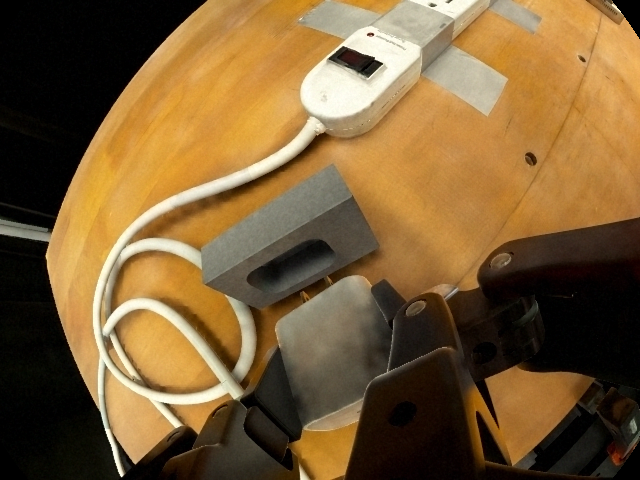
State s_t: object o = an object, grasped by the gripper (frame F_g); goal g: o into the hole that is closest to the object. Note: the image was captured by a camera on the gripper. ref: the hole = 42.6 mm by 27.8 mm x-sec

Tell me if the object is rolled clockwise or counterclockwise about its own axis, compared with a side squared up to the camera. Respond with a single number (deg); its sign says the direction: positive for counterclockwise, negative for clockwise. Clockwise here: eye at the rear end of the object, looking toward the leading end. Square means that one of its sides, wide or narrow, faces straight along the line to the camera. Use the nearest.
16
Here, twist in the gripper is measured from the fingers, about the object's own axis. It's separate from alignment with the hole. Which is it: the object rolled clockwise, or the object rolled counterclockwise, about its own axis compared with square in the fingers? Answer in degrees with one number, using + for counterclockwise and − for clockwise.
0
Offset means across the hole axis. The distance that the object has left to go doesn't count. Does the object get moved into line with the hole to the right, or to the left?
left
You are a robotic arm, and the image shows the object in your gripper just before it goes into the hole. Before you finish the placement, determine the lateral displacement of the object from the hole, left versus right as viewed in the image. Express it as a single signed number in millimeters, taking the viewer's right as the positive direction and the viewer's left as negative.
+7.9 mm
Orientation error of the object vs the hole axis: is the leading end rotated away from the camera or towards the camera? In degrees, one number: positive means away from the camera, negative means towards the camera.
14
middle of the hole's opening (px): [291, 269]
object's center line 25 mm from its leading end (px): [334, 330]
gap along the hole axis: 12.9 mm
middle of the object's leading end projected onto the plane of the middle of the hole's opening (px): [307, 262]
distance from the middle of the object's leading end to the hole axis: 8.0 mm
